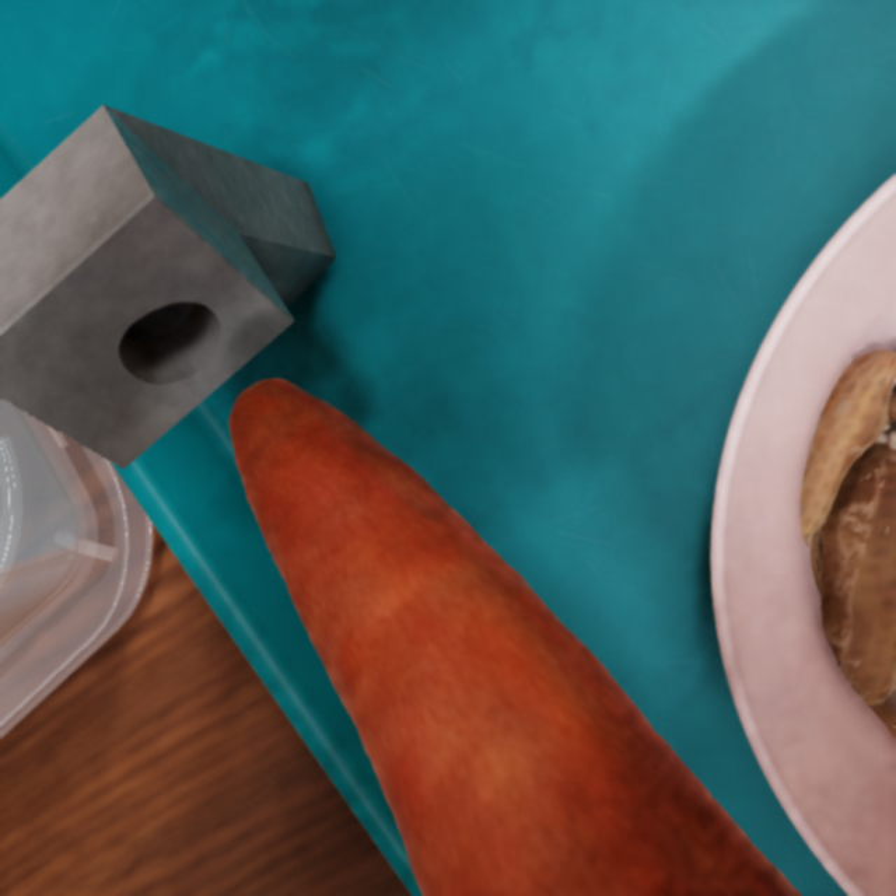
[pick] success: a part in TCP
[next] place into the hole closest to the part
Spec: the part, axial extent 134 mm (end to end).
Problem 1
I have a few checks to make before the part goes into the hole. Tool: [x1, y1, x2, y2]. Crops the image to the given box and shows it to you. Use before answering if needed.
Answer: [0, 160, 530, 690]
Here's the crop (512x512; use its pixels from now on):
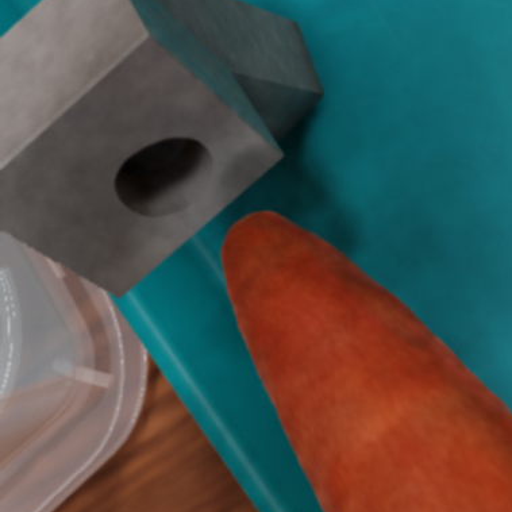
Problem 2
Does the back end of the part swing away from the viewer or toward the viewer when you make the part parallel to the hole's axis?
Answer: away
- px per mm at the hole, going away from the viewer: 5.7
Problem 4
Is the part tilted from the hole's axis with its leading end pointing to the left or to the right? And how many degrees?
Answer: 2° left
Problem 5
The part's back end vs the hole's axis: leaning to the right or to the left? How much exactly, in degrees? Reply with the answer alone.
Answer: 2° right
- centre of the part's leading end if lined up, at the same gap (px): (209, 264)
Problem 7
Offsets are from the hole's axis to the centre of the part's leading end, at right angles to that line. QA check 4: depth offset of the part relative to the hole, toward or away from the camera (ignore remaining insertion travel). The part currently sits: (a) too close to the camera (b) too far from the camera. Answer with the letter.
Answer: a
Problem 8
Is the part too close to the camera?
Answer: Yes.
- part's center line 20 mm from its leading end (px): (310, 326)
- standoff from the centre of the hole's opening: 0.0189 m
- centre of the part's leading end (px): (247, 227)
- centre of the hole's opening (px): (165, 177)
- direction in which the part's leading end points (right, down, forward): [-0.48, -0.59, 0.66]
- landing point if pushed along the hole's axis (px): (200, 142)
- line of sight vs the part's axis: 41°
